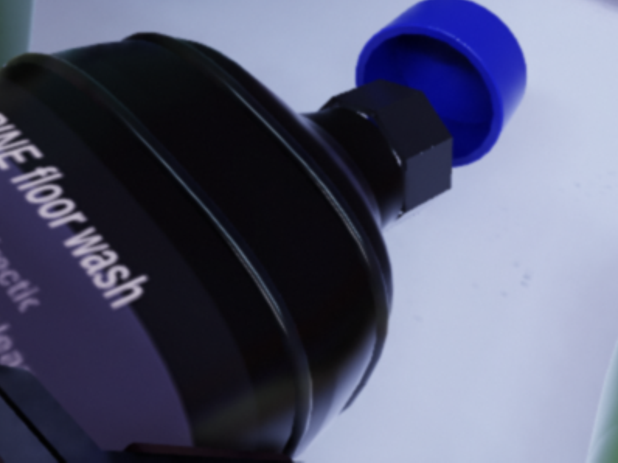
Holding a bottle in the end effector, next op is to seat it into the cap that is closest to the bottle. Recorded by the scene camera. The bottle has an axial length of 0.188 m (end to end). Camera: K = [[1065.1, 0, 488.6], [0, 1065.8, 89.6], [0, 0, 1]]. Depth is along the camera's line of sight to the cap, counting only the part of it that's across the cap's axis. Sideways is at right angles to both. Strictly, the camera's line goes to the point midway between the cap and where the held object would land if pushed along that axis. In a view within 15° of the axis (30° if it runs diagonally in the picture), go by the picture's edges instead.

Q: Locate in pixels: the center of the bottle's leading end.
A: [400, 145]
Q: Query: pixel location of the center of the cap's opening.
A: [426, 98]
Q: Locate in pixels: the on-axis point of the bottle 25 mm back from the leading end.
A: [308, 187]
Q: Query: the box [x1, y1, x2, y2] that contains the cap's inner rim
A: [363, 33, 492, 160]
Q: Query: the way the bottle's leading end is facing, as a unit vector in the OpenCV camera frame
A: [0.59, -0.26, 0.77]
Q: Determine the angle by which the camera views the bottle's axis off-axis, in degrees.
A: 45°
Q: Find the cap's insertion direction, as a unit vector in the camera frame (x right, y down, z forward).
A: [0.39, -0.47, 0.79]
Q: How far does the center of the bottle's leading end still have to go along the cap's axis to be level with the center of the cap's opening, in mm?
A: 9.5 mm
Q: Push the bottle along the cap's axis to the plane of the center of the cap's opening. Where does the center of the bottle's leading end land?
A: [422, 121]
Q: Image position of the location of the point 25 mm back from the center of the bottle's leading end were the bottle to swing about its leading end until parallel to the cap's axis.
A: [336, 218]
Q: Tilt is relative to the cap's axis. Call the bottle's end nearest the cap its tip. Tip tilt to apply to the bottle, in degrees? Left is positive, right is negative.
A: +17°
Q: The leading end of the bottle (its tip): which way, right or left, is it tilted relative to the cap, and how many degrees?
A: Right, 17°
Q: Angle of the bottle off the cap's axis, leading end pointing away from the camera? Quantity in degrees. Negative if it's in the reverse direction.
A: 0
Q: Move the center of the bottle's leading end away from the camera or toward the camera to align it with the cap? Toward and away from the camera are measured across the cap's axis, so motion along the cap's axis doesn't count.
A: Toward
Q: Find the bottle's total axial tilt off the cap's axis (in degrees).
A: 17°
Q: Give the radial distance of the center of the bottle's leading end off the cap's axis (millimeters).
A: 5.8 mm
